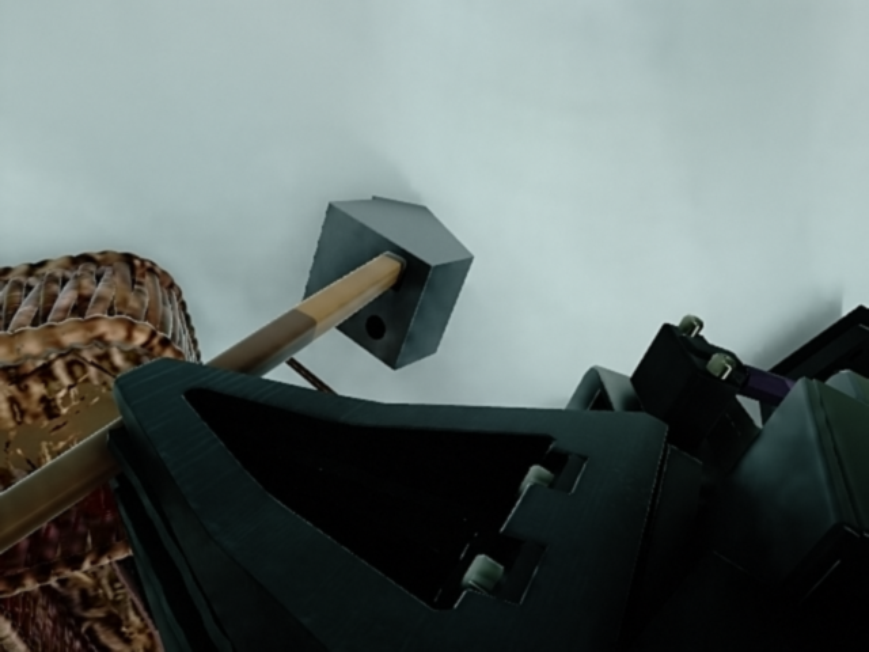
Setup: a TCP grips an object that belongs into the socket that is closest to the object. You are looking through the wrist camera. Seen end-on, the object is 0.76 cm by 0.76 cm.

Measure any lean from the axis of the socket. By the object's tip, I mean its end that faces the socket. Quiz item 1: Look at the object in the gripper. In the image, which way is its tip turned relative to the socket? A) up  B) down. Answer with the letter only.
A
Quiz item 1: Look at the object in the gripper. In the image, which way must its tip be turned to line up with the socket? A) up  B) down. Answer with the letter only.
B
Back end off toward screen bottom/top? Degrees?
Toward screen bottom, 9.9°
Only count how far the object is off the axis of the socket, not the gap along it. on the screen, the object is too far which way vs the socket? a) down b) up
b
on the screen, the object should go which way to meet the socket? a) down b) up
a
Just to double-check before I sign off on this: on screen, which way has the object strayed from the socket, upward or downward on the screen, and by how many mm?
Upward, 3.2 mm
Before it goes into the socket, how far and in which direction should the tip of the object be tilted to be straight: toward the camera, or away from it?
12.9° toward the camera
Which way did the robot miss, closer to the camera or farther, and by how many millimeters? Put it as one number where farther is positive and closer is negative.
-2.4 mm
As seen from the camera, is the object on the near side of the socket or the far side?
near
